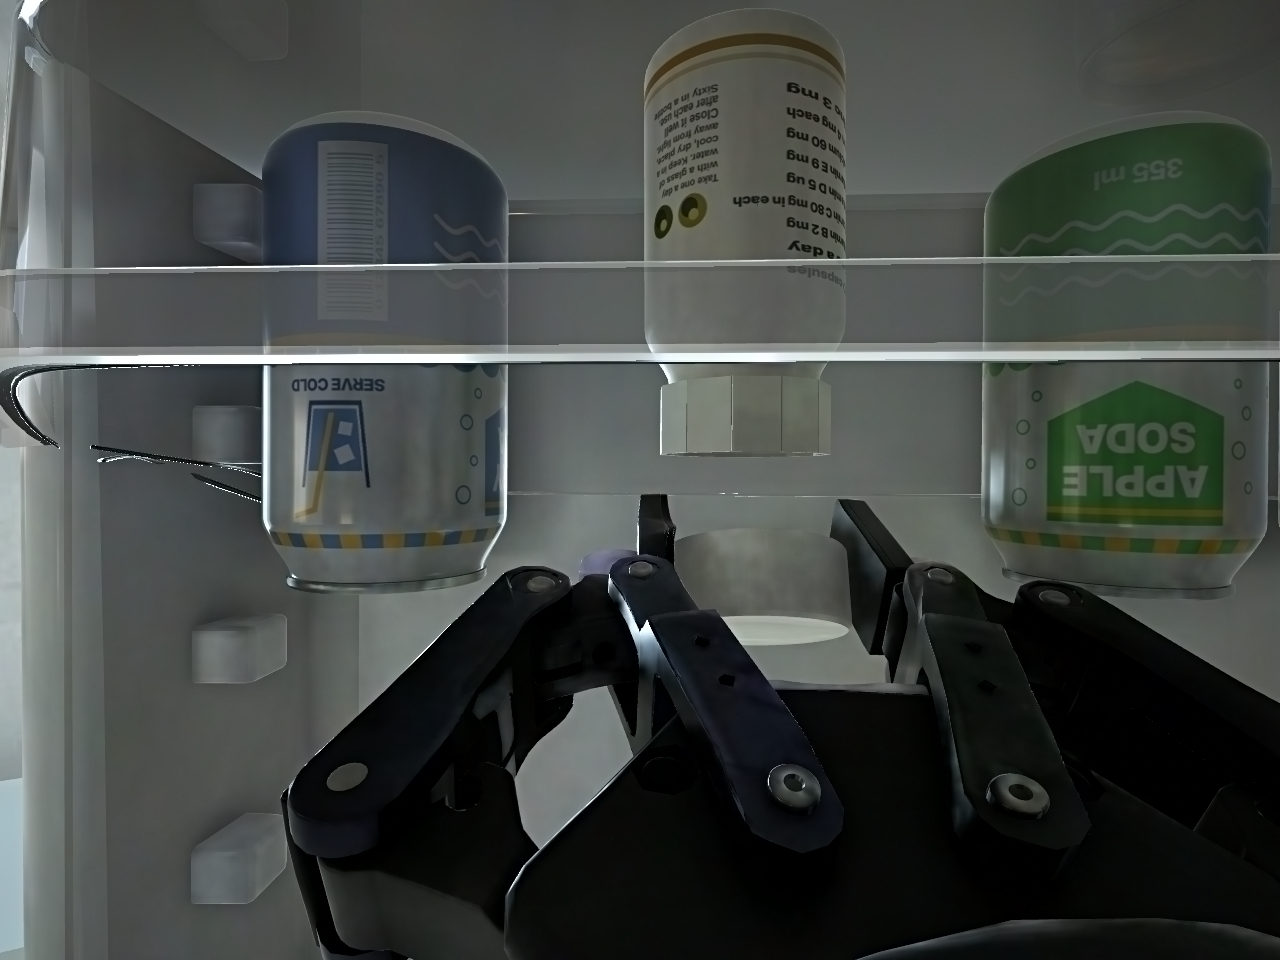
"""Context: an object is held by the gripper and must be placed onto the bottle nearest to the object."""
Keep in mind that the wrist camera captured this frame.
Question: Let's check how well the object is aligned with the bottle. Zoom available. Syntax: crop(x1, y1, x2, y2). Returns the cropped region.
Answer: crop(630, 400, 950, 720)
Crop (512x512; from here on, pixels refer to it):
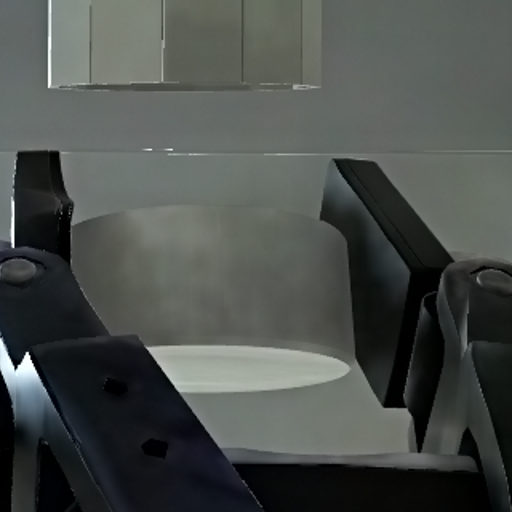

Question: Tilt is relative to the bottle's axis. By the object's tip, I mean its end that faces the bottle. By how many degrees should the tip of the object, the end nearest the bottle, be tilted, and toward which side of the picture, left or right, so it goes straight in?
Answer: 3° to the right

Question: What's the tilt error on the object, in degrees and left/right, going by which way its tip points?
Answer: 3° left
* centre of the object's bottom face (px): [194, 248]
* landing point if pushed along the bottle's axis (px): [196, 90]

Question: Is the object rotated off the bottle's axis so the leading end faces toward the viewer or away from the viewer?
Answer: away

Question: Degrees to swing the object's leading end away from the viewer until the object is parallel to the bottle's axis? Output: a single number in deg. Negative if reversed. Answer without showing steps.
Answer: -23
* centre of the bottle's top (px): [180, 88]
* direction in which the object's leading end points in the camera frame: [0.03, -0.93, 0.37]
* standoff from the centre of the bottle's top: 24.0 mm
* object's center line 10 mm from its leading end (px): [197, 313]
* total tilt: 23°
